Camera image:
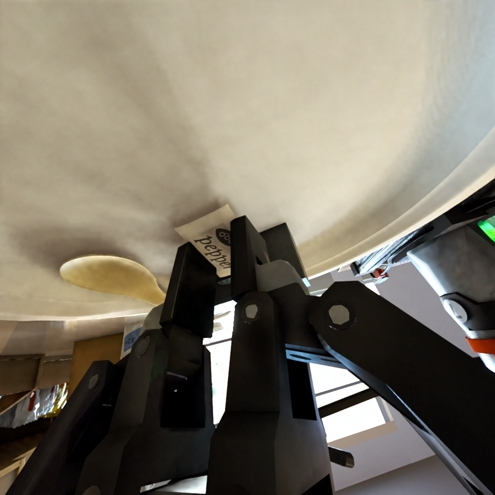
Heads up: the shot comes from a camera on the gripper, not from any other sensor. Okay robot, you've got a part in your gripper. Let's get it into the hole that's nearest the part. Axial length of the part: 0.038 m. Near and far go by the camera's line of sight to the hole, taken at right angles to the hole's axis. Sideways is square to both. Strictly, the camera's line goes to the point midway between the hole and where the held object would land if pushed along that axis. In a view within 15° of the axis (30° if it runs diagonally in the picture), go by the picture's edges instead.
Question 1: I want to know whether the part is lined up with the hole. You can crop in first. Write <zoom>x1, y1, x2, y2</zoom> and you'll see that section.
<zoom>170, 160, 320, 310</zoom>
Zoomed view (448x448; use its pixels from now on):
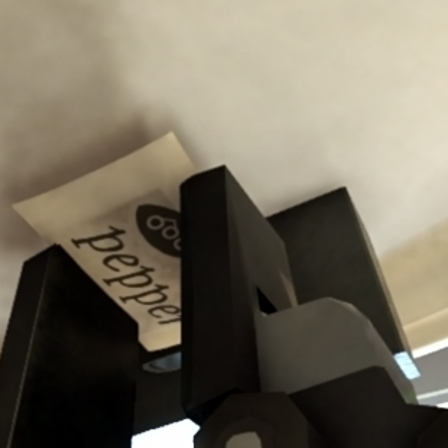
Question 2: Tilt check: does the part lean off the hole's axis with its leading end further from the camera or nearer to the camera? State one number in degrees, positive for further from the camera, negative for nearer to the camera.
-17
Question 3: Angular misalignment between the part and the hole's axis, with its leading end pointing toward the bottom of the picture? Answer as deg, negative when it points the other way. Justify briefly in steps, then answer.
Leading end at (213, 330)
30 mm back along its center line: (119, 213)
If it were straight, that would be at (122, 282)
The difference has a component of 63.1 px toward the top of the picture
At about 7.17 px/mm, that's 63.1 / 7.17 = 8.8 mm
Its rear end leans asin(8.8 / 30) = 17° that way, so its leading end points toward the bottom of the picture
Answer: 17
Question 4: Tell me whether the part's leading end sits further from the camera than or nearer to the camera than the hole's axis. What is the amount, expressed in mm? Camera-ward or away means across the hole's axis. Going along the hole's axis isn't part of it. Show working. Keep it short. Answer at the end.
Leading end at (213, 330), hole at (211, 349)
Gap along the axis ≈ 8.1 mm
Pushed straight in, it lands at (230, 339)
Its miss has a component of 12.4 px nearer to the camera
Scale that way ≈ 4.73 px/mm
Offset = 12.4 / 4.73 = 2.6 mm
Answer: 2.6 mm nearer
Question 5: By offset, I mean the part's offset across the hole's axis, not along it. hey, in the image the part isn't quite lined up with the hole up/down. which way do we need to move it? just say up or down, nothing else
down
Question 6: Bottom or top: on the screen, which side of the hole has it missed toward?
top
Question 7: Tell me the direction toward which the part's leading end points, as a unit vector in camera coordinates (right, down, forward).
[0.44, 0.64, 0.63]
